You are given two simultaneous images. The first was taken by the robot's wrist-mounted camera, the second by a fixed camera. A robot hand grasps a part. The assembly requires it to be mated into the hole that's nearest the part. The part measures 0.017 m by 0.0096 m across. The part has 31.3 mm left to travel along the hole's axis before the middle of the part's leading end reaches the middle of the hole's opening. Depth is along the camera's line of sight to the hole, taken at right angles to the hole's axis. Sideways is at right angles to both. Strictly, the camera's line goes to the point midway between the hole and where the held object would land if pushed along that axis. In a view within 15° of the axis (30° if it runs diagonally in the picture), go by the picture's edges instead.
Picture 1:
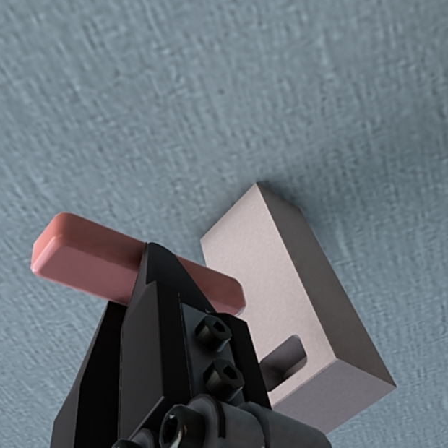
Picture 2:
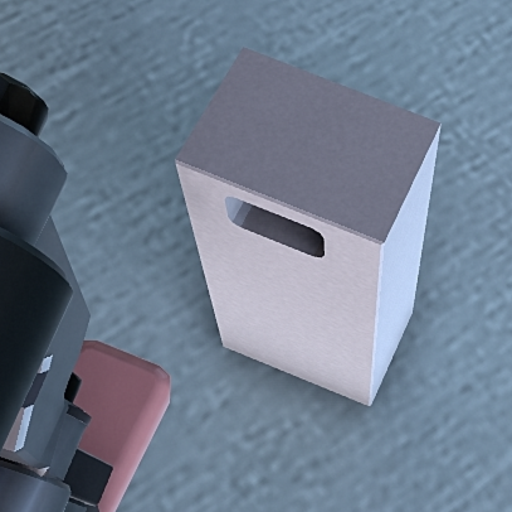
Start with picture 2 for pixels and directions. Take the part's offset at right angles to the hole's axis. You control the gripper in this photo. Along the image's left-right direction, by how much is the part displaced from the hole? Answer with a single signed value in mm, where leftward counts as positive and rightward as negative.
+11 mm
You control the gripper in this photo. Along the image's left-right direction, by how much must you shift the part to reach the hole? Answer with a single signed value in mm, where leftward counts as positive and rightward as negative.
-11 mm
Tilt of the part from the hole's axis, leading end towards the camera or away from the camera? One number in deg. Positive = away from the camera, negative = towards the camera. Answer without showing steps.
5
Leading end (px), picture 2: (129, 359)
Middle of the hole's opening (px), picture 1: (281, 363)
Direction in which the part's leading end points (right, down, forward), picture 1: [0.84, 0.39, 0.37]
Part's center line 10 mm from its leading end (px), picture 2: (99, 414)
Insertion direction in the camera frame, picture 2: [0.36, -0.81, 0.47]
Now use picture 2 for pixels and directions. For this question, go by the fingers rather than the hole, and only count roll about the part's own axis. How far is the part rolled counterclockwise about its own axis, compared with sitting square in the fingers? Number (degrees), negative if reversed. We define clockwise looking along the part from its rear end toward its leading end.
-14
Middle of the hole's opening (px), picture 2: (275, 227)
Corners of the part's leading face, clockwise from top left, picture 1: (208, 309), (243, 281), (251, 309), (213, 337)
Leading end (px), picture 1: (228, 309)
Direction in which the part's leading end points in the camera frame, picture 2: [0.30, -0.79, 0.53]
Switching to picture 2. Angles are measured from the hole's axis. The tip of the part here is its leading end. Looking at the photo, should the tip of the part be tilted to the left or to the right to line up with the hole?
To the right.
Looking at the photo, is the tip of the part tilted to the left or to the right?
To the left.
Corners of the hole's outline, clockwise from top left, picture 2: (223, 192), (323, 232), (324, 261), (229, 222)
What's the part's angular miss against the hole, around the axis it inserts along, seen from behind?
7 degrees clockwise
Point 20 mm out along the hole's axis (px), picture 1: (233, 340)
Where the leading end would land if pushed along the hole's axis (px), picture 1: (307, 348)
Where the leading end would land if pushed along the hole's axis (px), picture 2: (219, 201)
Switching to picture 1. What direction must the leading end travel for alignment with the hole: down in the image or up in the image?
Down
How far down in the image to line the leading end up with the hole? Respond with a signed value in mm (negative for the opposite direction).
7
